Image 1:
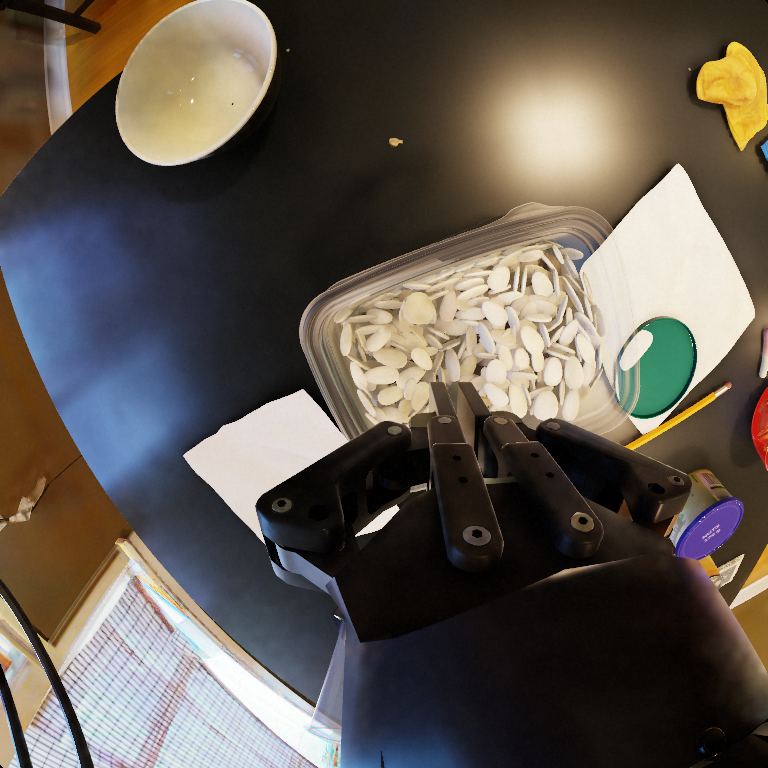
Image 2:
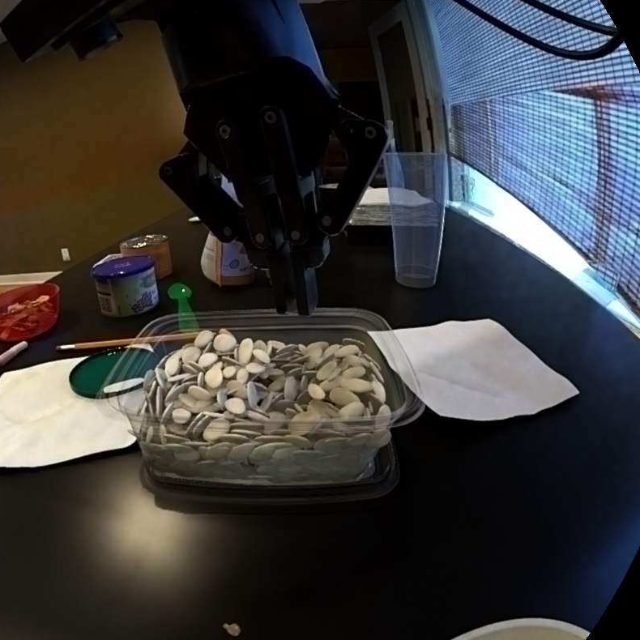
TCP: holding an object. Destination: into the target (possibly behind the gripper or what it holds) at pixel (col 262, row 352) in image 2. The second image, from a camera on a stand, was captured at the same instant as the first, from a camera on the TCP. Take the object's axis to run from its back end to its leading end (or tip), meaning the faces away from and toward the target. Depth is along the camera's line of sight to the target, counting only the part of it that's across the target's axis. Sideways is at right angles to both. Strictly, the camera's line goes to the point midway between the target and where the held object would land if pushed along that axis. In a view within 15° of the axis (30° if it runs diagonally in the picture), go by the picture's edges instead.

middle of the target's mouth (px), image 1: [486, 370]
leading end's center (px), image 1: [453, 400]
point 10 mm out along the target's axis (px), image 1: [489, 377]
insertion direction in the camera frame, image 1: [0.09, -0.42, 0.90]
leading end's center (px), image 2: [294, 307]
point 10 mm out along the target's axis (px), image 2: [262, 338]
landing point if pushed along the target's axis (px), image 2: [294, 356]
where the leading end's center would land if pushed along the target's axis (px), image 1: [448, 373]
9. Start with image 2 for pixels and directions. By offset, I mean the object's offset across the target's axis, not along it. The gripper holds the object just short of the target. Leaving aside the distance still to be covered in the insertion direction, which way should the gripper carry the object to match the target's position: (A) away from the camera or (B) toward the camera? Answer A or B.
A
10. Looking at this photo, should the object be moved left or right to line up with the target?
It should be moved left.
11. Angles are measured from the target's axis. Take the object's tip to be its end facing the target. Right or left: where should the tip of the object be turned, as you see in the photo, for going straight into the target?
left
